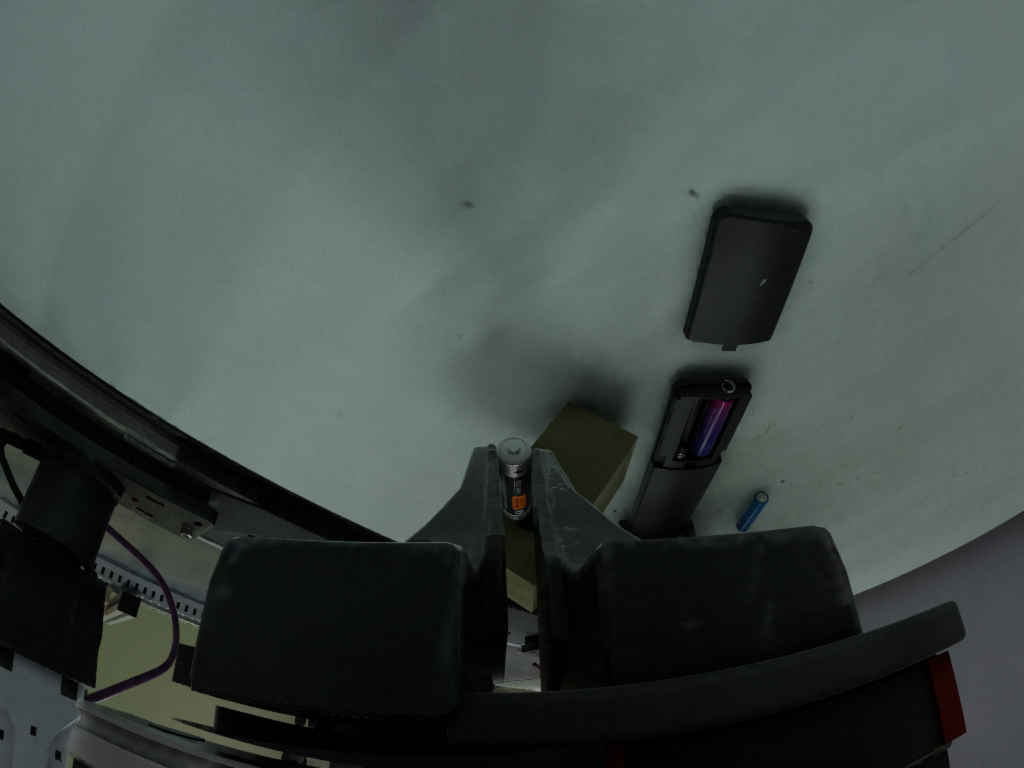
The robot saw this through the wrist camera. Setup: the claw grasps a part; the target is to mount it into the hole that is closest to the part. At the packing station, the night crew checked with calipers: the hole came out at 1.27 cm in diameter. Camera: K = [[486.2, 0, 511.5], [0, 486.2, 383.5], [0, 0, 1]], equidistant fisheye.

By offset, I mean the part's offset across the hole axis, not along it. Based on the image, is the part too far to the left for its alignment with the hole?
Yes

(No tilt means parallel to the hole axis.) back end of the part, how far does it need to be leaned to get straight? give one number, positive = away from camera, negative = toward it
+4°
